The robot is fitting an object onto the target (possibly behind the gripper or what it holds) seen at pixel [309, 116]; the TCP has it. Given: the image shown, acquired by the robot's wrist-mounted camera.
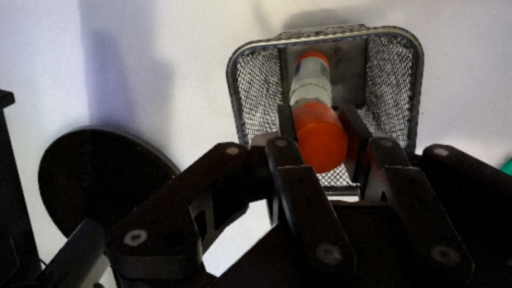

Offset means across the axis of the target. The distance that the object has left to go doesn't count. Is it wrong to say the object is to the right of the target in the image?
No

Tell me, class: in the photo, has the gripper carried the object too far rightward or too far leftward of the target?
It has carried it too far rightward.

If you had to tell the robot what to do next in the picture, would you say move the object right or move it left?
I'd say move it left.

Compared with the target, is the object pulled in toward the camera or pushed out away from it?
Pulled in

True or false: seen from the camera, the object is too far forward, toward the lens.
True

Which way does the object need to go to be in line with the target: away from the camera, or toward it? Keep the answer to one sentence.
It needs to go away from the camera.

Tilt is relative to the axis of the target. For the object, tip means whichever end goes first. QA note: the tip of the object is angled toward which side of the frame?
Left

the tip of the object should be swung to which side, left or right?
right

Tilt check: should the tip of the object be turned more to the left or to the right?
right
